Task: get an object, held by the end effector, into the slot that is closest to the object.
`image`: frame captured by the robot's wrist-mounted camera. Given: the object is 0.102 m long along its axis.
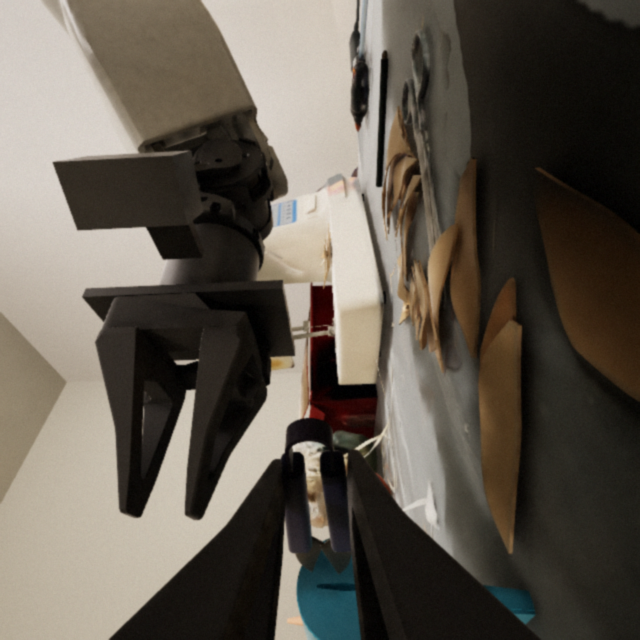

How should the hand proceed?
Move the object 7.5 mm right and 4.4 mm toward the camera. Then guide it straight in.
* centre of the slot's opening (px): x=344, y=586
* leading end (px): x=325, y=573
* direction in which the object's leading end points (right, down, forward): [0.05, 0.78, 0.62]
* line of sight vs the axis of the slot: 16°
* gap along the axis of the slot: 3.0 mm
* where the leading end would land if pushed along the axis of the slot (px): x=325, y=576
